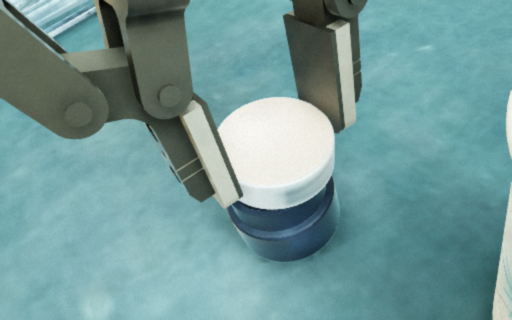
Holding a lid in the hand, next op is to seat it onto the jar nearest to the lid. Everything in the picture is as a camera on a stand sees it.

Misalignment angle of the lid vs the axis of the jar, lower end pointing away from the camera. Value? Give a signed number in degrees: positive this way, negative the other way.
+3

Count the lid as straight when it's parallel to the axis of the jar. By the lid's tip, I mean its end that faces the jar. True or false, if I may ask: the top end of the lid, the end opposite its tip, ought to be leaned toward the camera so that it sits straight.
False

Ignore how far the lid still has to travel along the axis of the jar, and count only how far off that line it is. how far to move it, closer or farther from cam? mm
closer, 1 mm

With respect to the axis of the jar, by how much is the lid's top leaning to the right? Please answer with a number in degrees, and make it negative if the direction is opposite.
+7

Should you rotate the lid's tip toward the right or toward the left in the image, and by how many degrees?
Toward the right, 7°
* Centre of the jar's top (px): (270, 171)
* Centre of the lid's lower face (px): (276, 160)
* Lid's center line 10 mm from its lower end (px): (272, 141)
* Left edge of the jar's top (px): (223, 190)
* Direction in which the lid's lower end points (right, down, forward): [0.15, 0.63, 0.76]
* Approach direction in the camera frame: [0.28, 0.63, 0.73]
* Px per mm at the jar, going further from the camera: 2.1
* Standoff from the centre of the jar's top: 4 mm
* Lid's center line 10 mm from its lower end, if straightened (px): (268, 141)
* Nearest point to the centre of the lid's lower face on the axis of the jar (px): (268, 165)
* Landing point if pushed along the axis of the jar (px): (278, 167)
